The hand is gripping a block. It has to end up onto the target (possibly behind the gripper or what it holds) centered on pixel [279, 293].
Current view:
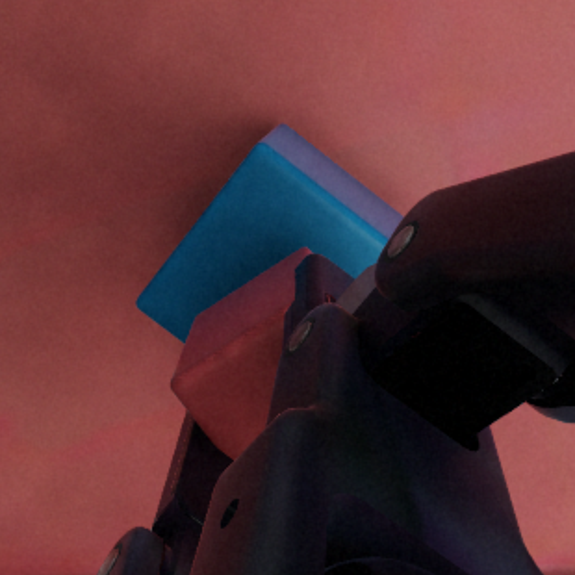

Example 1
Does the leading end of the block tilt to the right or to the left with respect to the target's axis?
left
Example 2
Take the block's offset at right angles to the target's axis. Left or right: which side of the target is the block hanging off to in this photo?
right
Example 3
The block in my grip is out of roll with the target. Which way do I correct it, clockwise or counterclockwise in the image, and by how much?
Counterclockwise, by 18°.
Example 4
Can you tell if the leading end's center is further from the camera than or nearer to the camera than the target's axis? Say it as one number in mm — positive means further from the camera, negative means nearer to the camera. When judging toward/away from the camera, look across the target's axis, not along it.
4.5
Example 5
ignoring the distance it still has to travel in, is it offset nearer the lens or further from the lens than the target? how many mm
further from the lens, 4.5 mm
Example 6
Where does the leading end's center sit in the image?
(287, 333)
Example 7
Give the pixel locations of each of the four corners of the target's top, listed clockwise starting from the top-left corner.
(258, 140), (435, 278), (299, 434), (130, 306)
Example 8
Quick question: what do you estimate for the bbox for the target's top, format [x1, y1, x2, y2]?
[130, 140, 435, 434]
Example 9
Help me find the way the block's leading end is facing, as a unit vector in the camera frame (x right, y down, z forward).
[-0.01, -0.19, 0.98]
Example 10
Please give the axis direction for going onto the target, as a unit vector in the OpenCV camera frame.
[0.07, -0.17, 0.98]
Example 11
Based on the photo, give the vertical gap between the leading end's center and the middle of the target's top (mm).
9.6 mm
